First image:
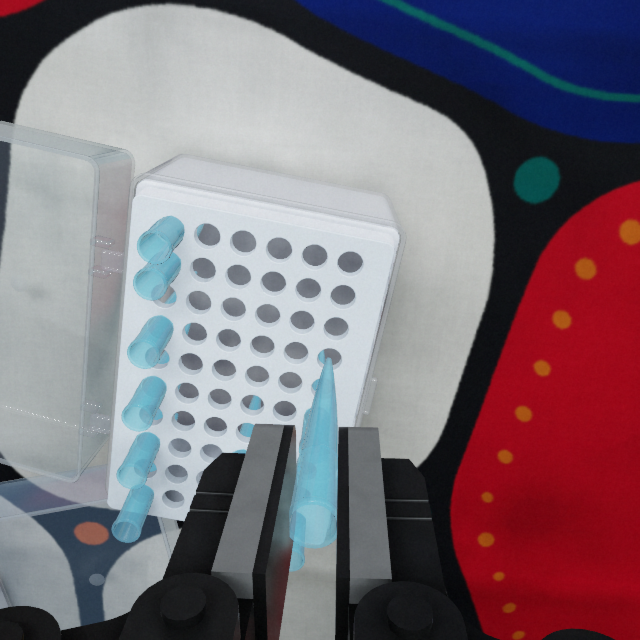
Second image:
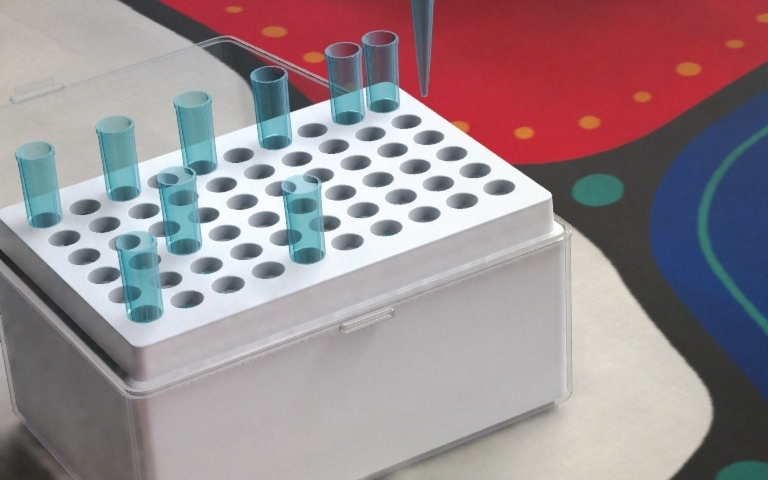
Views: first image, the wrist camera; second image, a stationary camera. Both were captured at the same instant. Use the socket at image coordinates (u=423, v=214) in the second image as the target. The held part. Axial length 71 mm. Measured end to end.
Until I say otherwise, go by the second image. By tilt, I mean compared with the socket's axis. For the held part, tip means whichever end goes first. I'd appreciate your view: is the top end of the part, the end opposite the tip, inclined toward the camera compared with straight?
No
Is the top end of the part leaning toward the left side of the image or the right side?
Right side
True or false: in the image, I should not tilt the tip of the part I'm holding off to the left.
True
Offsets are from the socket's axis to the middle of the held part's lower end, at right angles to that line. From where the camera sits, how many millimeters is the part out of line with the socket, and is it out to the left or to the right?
1.9 mm, to the right
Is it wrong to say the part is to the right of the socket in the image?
No
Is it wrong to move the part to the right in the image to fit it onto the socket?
Yes
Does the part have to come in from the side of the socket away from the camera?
Yes
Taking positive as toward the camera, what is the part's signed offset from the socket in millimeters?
-3.6 mm
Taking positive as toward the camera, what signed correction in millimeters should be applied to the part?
+3.6 mm
